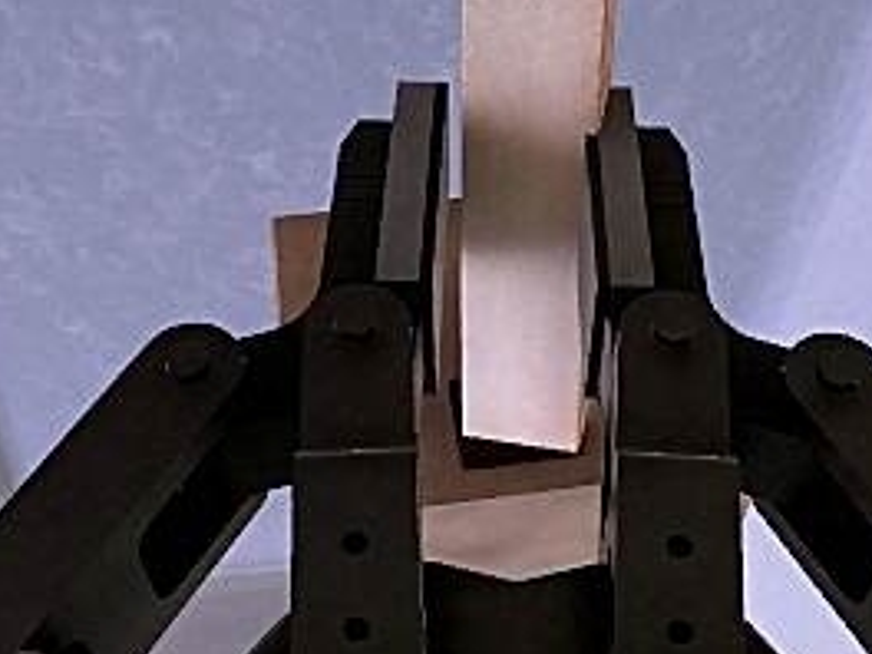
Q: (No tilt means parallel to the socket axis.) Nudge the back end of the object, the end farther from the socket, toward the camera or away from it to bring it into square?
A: Toward the camera
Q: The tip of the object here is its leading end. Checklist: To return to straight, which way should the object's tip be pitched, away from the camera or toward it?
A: The tip should be pitched 15° away from the camera.
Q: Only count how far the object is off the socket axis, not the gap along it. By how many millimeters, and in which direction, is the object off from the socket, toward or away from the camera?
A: 2.9 mm toward the camera
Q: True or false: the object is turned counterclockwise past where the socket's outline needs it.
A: False
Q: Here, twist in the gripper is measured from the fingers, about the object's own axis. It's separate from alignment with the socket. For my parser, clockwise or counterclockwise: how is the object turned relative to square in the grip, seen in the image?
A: clockwise
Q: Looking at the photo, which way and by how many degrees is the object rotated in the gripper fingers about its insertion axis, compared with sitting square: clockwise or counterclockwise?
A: clockwise, 11°
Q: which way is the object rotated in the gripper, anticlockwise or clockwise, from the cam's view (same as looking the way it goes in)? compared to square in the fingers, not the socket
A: clockwise
